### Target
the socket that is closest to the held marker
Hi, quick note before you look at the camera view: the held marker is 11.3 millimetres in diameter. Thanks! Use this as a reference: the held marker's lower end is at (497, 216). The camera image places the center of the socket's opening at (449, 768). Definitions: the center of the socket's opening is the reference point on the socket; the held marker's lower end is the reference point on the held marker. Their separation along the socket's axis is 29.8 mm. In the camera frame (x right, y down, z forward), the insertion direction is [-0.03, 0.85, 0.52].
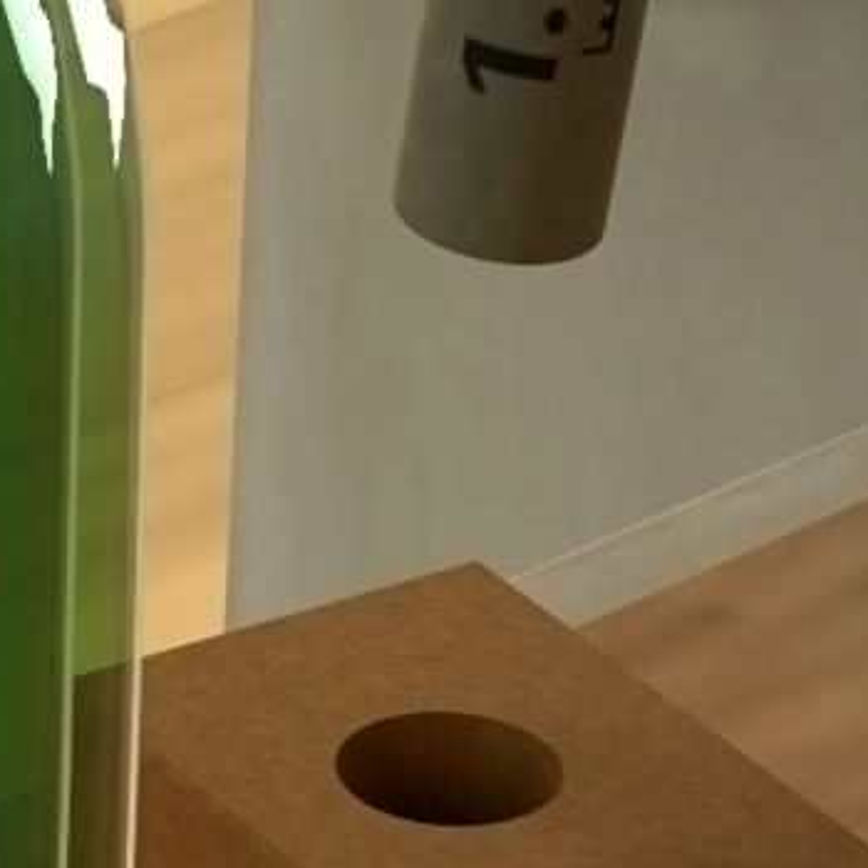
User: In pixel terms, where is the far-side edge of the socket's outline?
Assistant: (453, 711)
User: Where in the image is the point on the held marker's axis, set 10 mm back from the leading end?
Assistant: (529, 41)
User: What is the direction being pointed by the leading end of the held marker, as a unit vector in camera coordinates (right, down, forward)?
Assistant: [-0.13, 0.84, 0.52]
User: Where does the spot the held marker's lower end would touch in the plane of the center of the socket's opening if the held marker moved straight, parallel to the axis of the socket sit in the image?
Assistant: (461, 721)
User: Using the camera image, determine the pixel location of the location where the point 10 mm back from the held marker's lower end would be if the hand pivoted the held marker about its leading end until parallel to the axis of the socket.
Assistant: (510, 39)
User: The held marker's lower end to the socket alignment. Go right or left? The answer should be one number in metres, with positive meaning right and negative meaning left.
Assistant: 0.000
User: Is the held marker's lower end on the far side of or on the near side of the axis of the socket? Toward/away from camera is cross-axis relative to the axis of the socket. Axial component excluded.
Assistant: Far side
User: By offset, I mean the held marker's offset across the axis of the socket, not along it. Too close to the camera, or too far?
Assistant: Too far.
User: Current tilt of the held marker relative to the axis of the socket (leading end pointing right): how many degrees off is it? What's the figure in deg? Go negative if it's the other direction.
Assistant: -5.8
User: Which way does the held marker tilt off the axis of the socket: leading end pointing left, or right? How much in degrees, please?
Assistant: Left, 5.8 degrees
